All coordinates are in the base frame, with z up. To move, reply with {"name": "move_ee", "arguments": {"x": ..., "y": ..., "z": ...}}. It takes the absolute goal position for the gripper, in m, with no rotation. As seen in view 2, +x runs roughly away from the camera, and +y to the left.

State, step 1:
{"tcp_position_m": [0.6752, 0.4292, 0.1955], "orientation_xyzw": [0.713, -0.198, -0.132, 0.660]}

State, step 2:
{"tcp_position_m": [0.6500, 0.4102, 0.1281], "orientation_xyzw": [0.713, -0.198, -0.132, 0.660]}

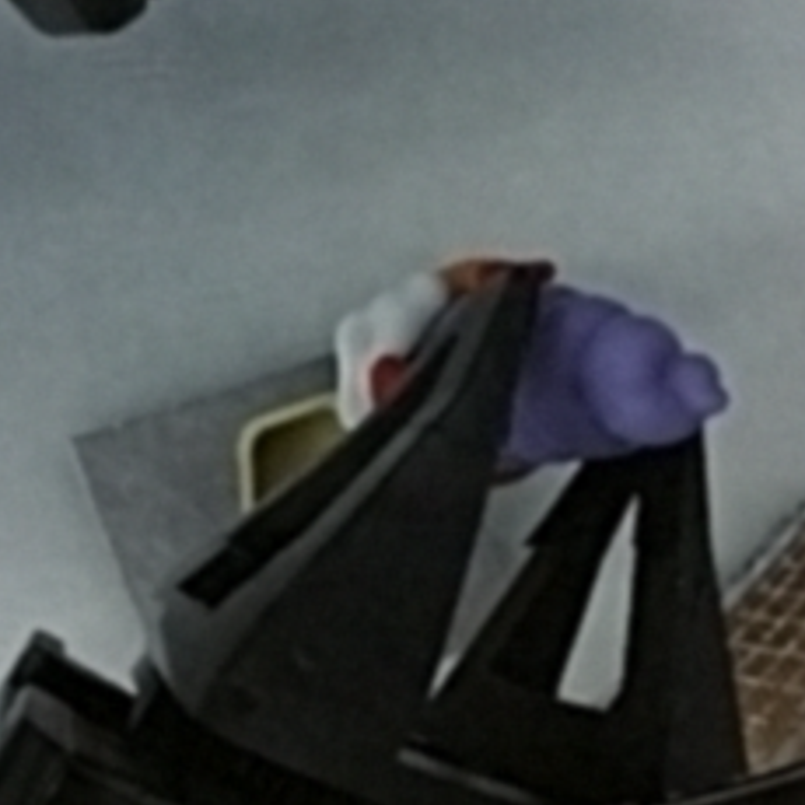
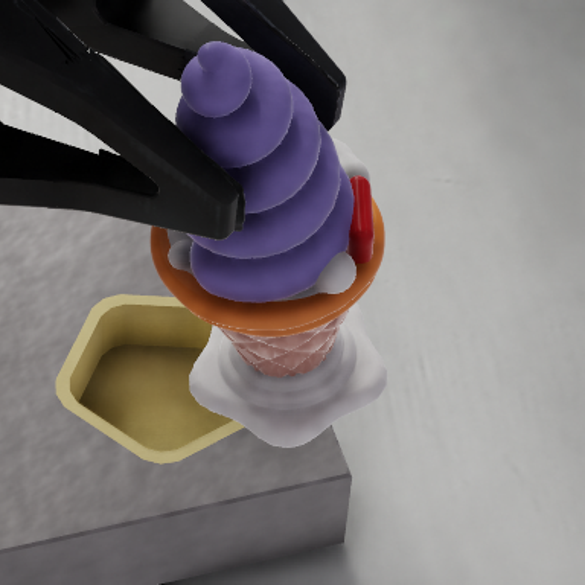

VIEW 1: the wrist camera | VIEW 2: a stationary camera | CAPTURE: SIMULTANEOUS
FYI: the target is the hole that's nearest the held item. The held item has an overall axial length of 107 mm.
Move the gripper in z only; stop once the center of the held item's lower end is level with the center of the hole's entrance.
{"name": "move_ee", "arguments": {"x": 0.6500, "y": 0.4102, "z": 0.1010}}
